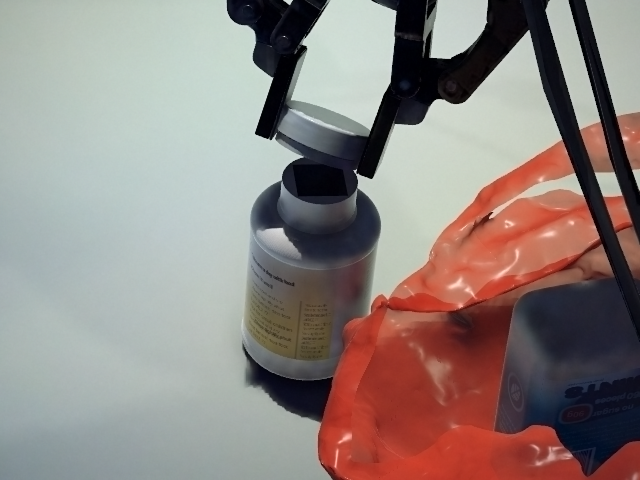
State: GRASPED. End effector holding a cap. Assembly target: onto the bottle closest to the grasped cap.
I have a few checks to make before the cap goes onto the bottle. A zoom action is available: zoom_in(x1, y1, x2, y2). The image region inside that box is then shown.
zoom_in(170, 80, 360, 270)
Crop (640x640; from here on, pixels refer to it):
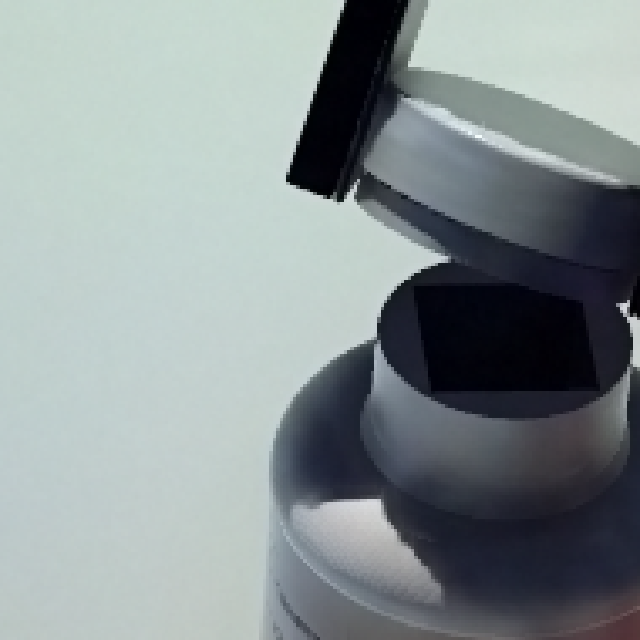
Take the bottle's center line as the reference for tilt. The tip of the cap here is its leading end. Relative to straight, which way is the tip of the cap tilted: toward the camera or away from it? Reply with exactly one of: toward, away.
toward
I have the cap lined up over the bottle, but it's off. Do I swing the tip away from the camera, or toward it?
Away from the camera.
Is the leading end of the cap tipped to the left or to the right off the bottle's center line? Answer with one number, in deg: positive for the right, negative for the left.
-15
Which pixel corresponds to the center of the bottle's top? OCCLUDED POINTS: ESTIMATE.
(505, 336)
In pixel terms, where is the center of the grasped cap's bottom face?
(492, 246)
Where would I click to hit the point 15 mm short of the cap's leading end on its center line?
(535, 133)
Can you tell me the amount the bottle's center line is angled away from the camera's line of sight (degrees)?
51°
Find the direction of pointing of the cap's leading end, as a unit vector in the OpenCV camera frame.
[-0.35, 0.91, 0.22]
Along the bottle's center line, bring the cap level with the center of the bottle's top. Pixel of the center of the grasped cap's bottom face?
(482, 338)
